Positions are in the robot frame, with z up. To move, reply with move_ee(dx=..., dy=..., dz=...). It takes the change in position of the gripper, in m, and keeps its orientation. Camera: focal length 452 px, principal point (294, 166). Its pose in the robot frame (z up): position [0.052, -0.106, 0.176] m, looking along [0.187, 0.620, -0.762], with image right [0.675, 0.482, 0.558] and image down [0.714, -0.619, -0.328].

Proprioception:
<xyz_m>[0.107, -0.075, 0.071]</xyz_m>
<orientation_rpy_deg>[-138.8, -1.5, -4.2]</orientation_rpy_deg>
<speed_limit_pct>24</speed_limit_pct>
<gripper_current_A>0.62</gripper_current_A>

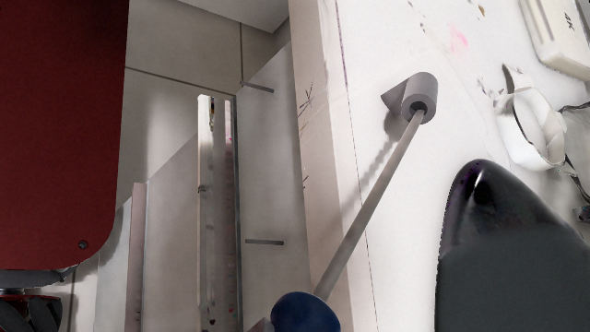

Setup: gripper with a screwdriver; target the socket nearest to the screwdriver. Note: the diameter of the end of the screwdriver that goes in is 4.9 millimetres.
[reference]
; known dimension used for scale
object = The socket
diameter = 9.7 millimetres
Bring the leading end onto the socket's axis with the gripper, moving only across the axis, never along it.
move_ee(dx=-0.001, dy=-0.001, dz=-0.002)
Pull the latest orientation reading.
[-138.8, -1.5, -4.2]
